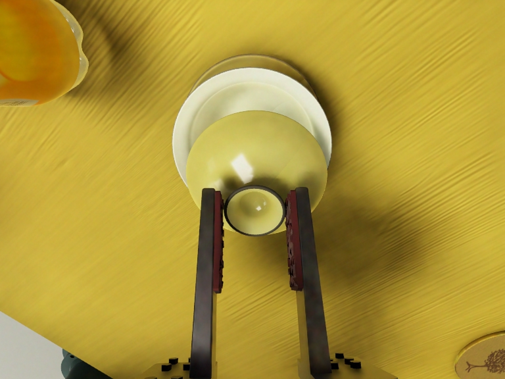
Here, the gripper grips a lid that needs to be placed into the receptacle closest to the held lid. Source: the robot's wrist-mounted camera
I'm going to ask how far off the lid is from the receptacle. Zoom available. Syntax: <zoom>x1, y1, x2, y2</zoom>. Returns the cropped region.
<zoom>90, 0, 400, 310</zoom>
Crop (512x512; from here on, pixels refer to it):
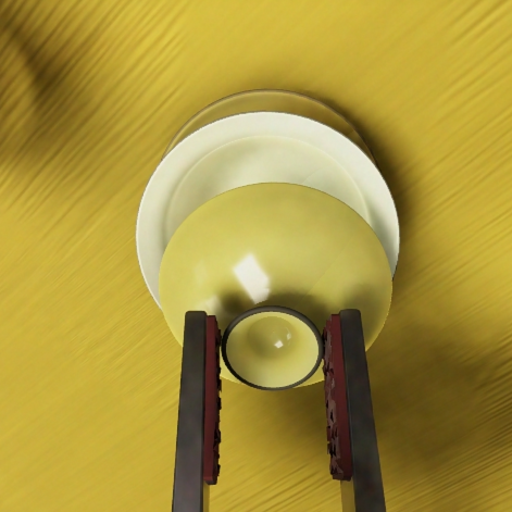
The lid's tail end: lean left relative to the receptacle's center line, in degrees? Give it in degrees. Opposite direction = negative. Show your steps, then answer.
Leading end at (274, 296)
30 mm back along its center line: (272, 349)
If it were straight, that would be at (271, 343)
The difference has a component of 1.4 px right
At about 3.7 px/mm, that's 1.4 / 3.7 = 0.4 mm
Its tail end leans asin(0.4 / 30) = 1° that way, so its leading end points left
Answer: -1
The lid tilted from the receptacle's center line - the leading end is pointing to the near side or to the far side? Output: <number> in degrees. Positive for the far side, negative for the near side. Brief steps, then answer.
If it were straight, the lid would be seen about 25° from end-on
It's seen about 29° from end-on
Its tail end leans 29 - 25 = 4° to the far side, so its leading end points to the near side
Answer: -4
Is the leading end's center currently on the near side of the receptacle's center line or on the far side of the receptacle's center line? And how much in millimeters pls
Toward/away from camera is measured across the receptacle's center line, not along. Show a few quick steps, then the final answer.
Leading end at (274, 296), receptacle at (266, 252)
Gap along the axis ≈ 14.5 mm
Pushed straight in, it lands at (275, 278)
Its miss has a component of 25.0 px to the far side
Scale that way ≈ 2.69 px/mm
Offset = 25.0 / 2.69 = 9.3 mm
Answer: Far side, 9.3 mm
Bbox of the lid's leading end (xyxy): [159, 181, 391, 385]
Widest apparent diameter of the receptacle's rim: 255 px
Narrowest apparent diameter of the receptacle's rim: 241 px
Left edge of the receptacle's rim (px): (140, 240)
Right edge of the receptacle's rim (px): (392, 264)
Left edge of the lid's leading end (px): (159, 286)
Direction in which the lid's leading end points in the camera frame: [0.03, -0.51, 0.86]
